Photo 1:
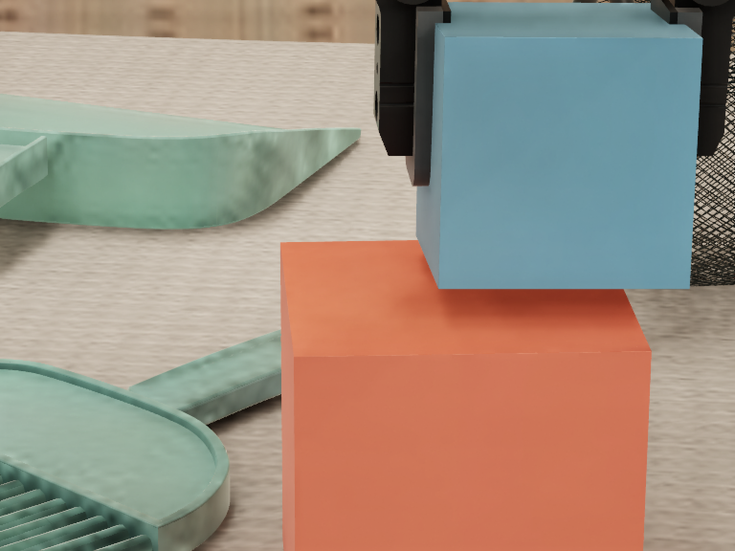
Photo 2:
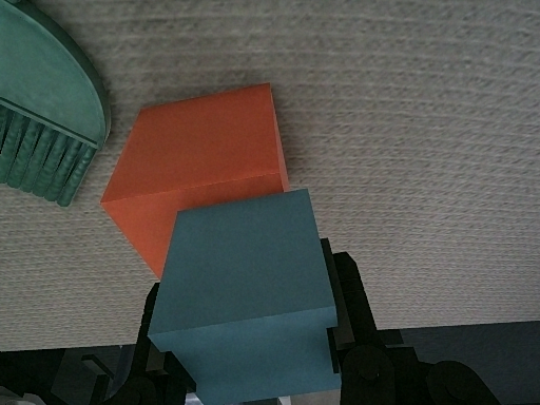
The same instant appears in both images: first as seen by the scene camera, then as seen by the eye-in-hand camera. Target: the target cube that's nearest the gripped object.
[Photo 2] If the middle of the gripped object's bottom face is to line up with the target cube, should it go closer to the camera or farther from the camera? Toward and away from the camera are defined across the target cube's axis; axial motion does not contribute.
Farther
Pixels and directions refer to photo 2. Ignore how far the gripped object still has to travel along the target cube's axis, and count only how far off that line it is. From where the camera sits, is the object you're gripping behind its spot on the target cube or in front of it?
In front
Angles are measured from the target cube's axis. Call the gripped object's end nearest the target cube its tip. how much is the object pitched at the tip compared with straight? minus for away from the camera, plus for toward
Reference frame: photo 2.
-6°
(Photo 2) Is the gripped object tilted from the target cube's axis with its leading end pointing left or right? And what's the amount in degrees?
Right, 1°
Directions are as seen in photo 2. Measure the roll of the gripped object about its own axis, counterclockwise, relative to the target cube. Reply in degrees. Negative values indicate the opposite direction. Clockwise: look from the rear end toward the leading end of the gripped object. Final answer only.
0
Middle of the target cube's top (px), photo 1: [456, 292]
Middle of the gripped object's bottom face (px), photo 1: [547, 261]
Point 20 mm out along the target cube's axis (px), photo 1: [458, 199]
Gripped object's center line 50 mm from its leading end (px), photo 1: [555, 19]
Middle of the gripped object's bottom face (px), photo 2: [255, 245]
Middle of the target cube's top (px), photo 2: [214, 244]
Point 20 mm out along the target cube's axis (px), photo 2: [211, 283]
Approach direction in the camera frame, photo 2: [-0.05, -0.71, 0.71]
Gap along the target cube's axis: 5.7 mm
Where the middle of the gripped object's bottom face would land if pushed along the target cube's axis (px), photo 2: [255, 234]
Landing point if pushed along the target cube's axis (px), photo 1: [546, 287]
